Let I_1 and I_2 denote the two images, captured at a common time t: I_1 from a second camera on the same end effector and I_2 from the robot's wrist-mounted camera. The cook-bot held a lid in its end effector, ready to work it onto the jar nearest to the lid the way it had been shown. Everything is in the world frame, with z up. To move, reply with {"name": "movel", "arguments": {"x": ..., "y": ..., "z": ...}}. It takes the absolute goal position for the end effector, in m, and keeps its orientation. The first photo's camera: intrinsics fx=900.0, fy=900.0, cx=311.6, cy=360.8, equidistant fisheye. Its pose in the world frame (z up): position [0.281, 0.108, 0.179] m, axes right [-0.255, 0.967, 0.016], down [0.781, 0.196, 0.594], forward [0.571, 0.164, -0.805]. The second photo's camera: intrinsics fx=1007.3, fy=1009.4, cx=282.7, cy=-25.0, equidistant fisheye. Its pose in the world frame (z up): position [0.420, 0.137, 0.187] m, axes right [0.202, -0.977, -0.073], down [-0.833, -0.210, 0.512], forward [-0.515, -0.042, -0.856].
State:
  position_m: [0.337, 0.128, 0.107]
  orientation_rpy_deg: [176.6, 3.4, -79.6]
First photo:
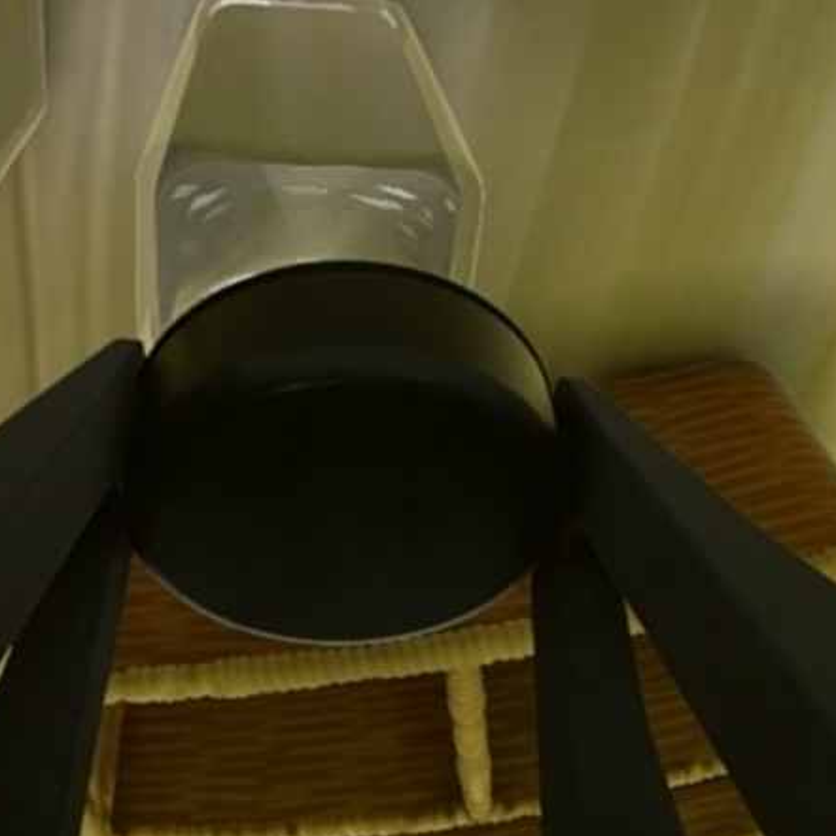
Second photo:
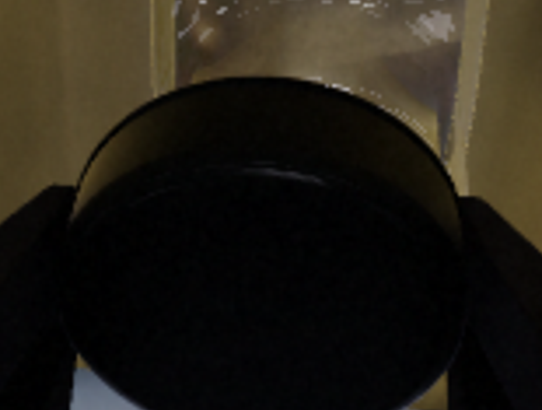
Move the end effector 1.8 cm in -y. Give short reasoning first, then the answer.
Now at [0.337, 0.128, 0.107]
Move by [0.000, -0.018, 0.000]
x: 0.337 + 0.000 = 0.337
y: 0.128 - 0.018 = 0.110
z: 0.107 + 0.000 = 0.107
Final answer: {"name": "movel", "arguments": {"x": 0.337, "y": 0.110, "z": 0.107}}
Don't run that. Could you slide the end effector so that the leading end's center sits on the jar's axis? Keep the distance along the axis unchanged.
{"name": "movel", "arguments": {"x": 0.338, "y": 0.124, "z": 0.107}}
